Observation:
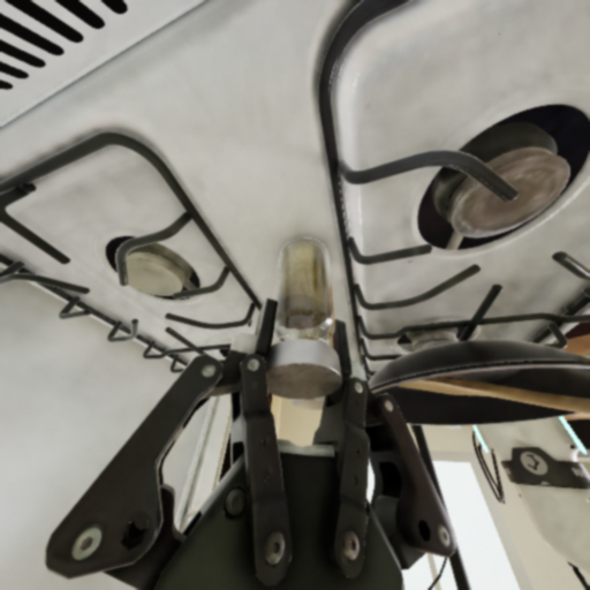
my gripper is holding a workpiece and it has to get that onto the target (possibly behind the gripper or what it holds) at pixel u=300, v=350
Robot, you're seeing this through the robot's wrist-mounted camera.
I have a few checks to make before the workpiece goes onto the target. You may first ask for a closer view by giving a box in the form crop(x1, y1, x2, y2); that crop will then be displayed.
crop(220, 280, 350, 410)
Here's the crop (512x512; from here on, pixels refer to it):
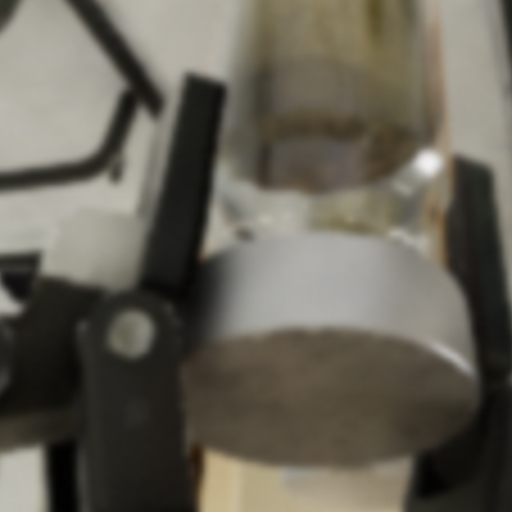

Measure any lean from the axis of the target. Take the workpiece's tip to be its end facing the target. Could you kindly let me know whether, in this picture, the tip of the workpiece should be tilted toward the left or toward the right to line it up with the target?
The tip should be tilted toward the right.

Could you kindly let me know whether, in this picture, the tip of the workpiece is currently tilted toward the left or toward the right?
The tip is tilted toward the left.

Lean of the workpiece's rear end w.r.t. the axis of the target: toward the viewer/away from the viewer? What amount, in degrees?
Toward, 6.3°

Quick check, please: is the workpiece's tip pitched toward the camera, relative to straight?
No

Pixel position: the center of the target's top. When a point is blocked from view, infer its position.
(316, 276)

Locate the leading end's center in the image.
(315, 316)

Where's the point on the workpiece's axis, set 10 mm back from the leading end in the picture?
(315, 382)

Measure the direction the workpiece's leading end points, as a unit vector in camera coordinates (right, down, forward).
[0.01, -0.68, 0.73]

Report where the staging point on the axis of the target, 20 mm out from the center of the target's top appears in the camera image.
(311, 413)

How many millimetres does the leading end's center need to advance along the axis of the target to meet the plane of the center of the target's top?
5.6 mm

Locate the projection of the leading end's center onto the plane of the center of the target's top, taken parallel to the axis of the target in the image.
(316, 281)

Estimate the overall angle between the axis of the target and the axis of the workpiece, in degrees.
6.8°
